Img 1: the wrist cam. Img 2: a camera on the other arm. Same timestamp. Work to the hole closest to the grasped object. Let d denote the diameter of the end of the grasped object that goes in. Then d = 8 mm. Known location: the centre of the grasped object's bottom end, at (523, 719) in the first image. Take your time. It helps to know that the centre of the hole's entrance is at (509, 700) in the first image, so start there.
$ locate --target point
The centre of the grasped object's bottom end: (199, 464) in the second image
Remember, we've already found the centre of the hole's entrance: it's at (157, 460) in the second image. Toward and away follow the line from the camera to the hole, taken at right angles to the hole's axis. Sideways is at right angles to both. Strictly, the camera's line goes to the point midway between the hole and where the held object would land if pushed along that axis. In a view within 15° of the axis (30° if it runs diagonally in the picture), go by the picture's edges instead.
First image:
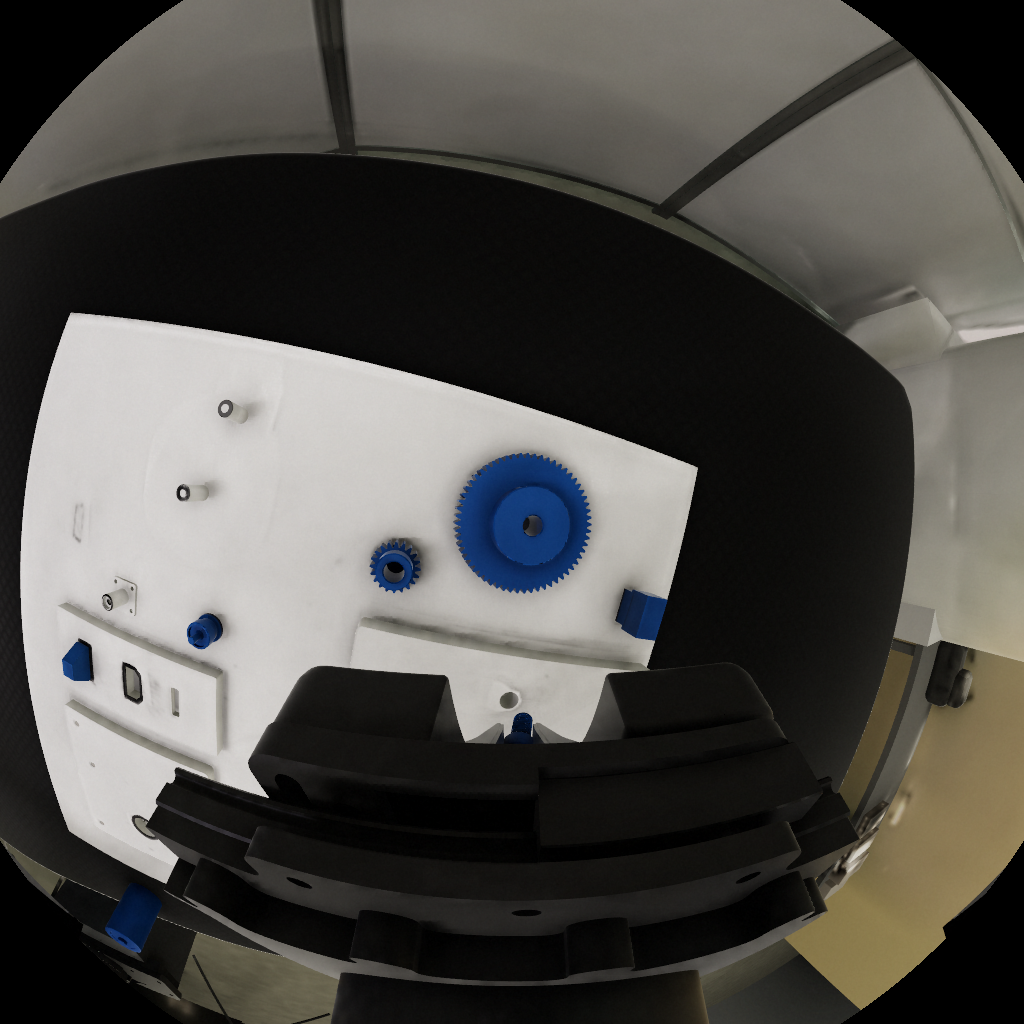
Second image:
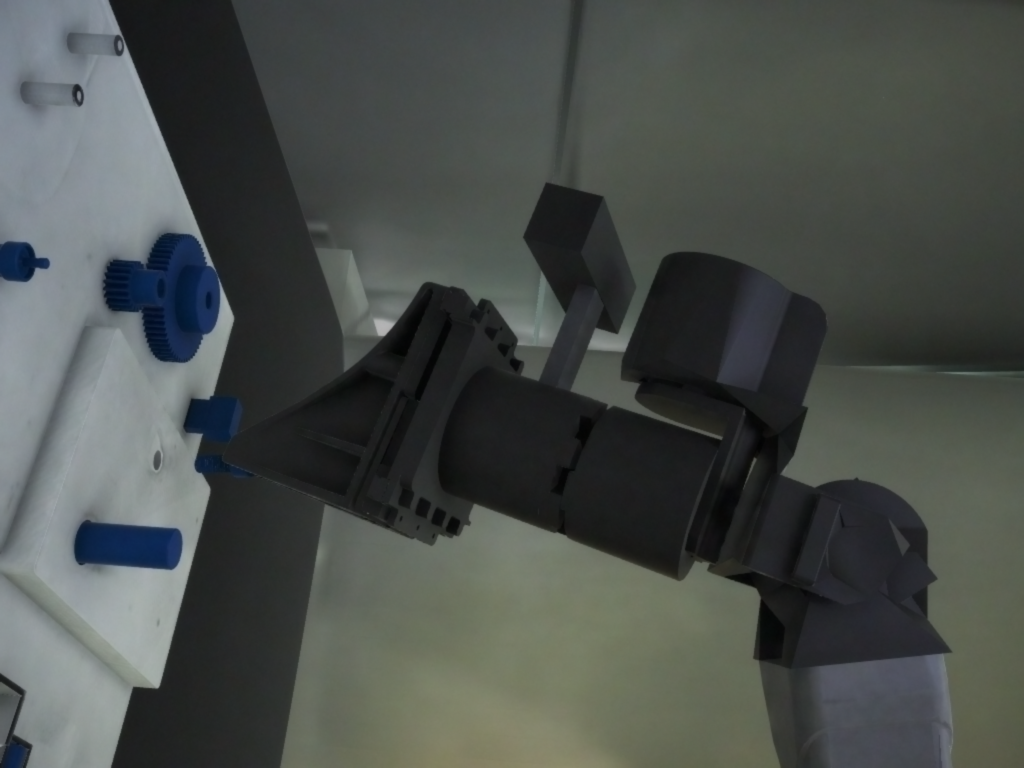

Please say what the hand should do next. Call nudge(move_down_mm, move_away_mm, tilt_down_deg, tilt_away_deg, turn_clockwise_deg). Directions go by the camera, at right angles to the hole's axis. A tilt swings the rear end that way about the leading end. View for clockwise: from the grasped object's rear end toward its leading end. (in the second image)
nudge(-0.3, -1.8, 5, 18, 0)
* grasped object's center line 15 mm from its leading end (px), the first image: (520, 737)
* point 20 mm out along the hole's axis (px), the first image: (519, 721)
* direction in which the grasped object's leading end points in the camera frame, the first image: [0.10, -0.03, 0.99]
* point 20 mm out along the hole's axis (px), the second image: (200, 463)
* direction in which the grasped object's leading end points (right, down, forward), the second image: [-0.94, 0.05, 0.35]
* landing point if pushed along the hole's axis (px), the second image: (159, 461)
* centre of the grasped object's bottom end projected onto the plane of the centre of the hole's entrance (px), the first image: (513, 700)
